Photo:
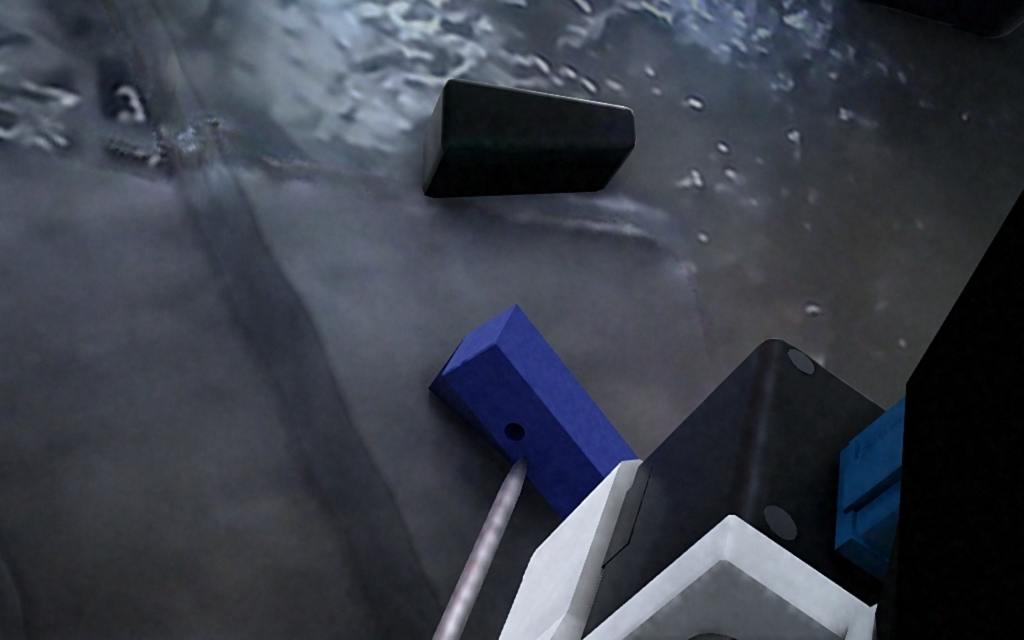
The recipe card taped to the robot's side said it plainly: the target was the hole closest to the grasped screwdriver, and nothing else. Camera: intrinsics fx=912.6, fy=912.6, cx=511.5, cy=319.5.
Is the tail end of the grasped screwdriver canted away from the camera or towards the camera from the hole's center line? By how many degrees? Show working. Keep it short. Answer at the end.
Leading end at [524, 457]
50 mm back along its center line: [478, 566]
If it were straight, that would be at [479, 570]
The difference has a component of 3.1 px towards the camera
At about 2.84 px/mm, that's 3.1 / 2.84 = 1.1 mm
Its tail end leans asin(1.1 / 50) = 1° that way, so its leading end points away from the camera
Final answer: towards, 1°
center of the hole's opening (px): [514, 432]
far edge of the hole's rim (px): [511, 439]
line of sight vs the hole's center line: 37°
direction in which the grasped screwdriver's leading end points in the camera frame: [0.25, -0.43, 0.87]
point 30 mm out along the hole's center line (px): [489, 490]
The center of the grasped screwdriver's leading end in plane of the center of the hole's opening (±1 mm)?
no
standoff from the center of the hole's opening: 10.1 mm
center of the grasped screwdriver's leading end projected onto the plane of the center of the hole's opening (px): [532, 438]
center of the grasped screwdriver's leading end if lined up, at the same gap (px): [506, 450]
